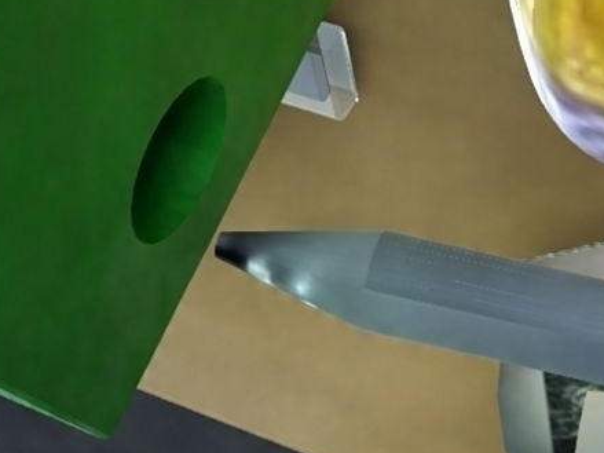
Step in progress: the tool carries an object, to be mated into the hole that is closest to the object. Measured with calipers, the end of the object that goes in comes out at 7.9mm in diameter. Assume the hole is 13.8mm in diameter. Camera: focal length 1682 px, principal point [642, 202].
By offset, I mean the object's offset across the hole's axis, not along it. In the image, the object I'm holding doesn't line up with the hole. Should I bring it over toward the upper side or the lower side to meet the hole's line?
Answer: upper
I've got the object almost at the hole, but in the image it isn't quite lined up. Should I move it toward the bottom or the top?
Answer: top
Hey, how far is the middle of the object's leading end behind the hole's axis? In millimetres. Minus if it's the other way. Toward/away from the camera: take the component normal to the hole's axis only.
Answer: -0.2
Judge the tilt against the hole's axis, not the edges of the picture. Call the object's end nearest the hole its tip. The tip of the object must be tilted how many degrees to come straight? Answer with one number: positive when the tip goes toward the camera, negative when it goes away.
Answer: -6°
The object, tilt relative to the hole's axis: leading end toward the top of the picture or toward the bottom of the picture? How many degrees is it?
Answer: 10° down
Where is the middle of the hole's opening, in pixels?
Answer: [180, 161]
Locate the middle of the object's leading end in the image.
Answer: [218, 244]
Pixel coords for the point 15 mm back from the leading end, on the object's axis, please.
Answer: [413, 287]
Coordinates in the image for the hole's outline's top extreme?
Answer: [217, 77]
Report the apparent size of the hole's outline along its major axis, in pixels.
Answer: 181
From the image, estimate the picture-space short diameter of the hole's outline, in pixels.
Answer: 70
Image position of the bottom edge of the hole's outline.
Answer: [143, 245]
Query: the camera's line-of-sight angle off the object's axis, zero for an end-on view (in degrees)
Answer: 76
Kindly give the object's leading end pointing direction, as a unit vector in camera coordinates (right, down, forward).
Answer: [-0.98, -0.21, 0.00]
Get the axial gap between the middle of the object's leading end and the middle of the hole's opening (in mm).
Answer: 5.4
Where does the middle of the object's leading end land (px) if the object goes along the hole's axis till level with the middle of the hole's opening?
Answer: [154, 218]
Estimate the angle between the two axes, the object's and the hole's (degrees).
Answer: 11
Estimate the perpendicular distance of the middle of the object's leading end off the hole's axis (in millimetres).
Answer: 4.7
